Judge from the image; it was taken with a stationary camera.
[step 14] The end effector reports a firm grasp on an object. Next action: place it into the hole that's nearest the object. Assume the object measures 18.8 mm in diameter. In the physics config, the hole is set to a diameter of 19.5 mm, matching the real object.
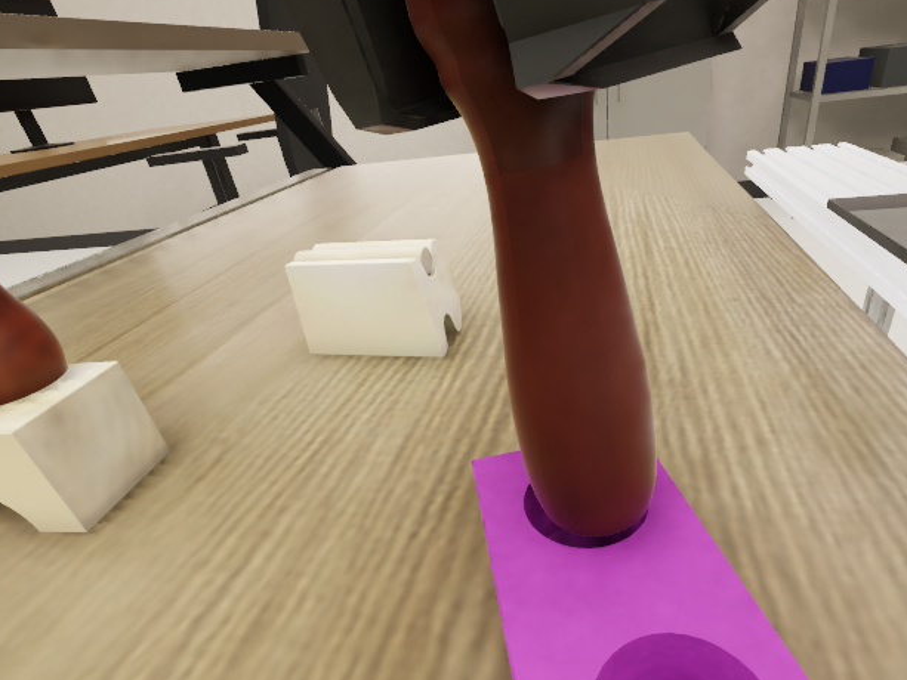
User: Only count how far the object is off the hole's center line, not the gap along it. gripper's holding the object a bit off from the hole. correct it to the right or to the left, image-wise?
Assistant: to the left

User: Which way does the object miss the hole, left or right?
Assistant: right

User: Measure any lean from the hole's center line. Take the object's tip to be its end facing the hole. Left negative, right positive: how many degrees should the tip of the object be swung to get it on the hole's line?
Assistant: -6°

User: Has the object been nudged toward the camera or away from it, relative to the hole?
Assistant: Toward it

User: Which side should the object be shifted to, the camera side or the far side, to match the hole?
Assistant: The far side, 1 mm.

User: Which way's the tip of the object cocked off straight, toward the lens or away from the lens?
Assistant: Away
